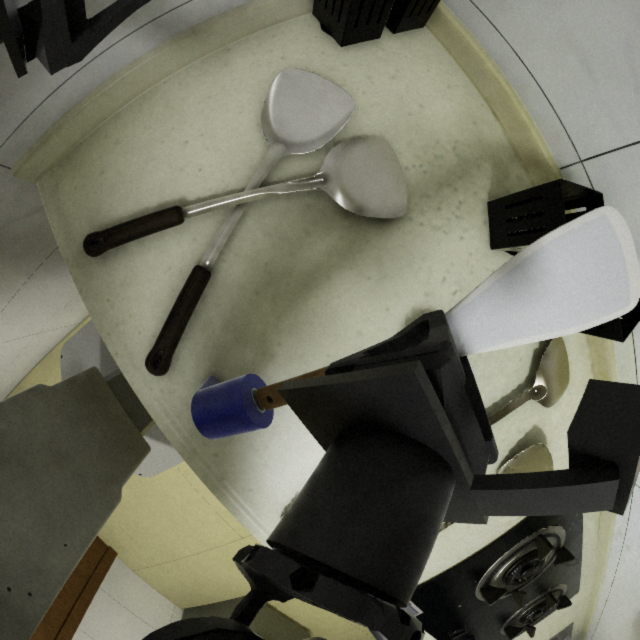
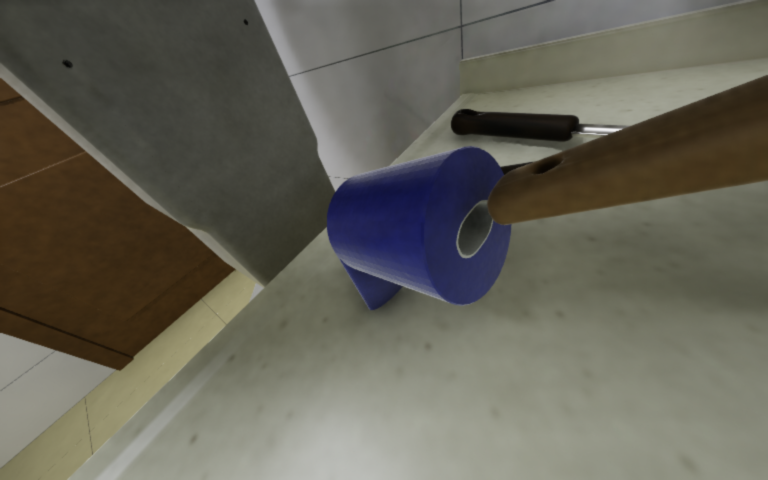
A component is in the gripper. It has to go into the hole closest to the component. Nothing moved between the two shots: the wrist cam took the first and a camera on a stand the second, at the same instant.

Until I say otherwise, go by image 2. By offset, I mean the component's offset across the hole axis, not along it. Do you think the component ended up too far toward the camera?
Yes
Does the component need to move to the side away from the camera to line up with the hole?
Yes
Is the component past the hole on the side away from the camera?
No
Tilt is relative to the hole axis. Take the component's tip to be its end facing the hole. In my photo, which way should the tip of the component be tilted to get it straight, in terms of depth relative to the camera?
Toward the camera
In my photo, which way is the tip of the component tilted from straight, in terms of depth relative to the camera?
Away from the camera
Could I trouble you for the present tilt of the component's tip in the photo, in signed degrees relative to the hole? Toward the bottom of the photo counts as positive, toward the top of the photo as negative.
+12°
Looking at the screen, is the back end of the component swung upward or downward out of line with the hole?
upward
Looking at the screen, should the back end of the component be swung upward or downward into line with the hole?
downward
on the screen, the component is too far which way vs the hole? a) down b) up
b
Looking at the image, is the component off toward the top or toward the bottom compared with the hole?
It's off toward the top of the image.
